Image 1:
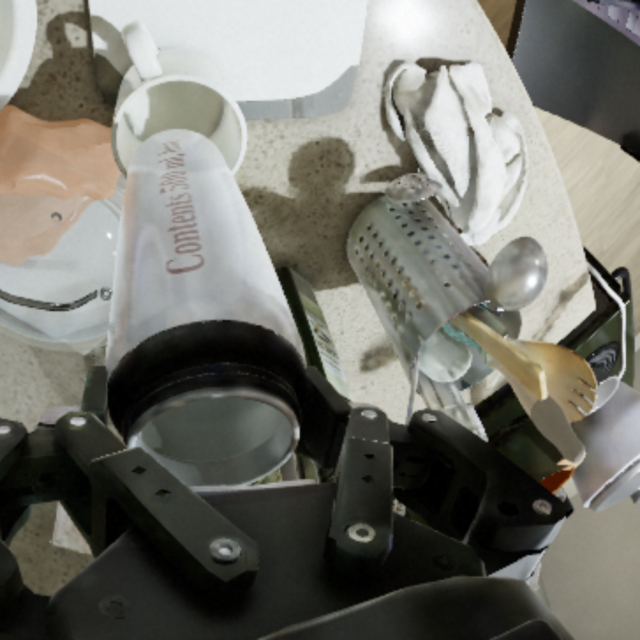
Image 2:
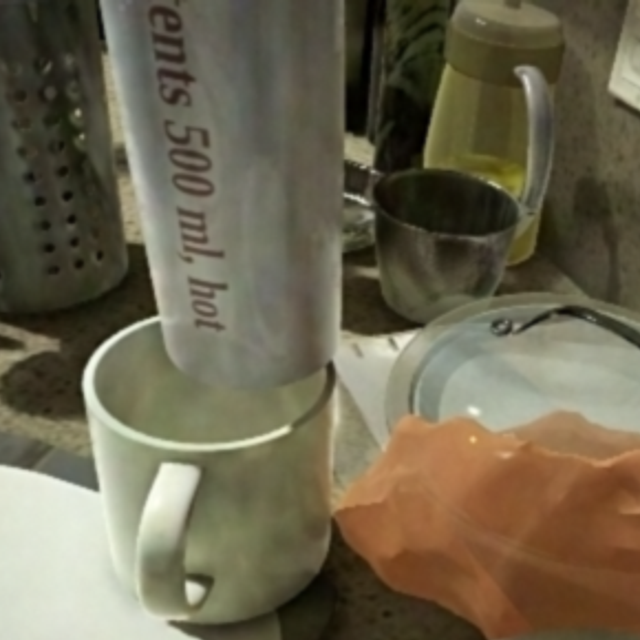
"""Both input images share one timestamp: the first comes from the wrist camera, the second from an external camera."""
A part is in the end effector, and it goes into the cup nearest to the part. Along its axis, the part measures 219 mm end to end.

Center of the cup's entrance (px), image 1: (179, 141)
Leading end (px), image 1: (177, 176)
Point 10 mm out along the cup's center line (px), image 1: (180, 147)
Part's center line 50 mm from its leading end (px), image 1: (182, 207)
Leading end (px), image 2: (255, 335)
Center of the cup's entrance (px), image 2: (214, 371)
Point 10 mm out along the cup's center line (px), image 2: (213, 350)
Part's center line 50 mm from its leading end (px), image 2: (246, 229)
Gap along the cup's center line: 3.3 mm
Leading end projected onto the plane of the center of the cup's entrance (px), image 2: (255, 342)
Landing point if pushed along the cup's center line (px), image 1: (177, 174)
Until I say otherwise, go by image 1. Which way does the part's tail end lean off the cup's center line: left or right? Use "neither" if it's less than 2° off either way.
neither
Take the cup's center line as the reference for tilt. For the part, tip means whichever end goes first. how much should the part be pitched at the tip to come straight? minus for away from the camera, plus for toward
+3.7°
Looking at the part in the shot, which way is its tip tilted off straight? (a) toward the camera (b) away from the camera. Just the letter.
b
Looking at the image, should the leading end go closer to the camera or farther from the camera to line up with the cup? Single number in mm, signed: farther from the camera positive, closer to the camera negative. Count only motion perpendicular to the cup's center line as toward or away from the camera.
-24.7
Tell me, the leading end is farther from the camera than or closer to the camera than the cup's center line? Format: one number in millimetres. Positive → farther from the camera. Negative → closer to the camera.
24.7
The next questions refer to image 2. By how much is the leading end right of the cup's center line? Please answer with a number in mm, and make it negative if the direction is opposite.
16.0
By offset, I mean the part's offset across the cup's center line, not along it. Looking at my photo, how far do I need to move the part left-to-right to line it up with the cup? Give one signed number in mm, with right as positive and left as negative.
-16.0 mm
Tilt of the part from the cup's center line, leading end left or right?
Right
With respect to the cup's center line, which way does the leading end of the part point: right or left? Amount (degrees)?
Right, 2.6°
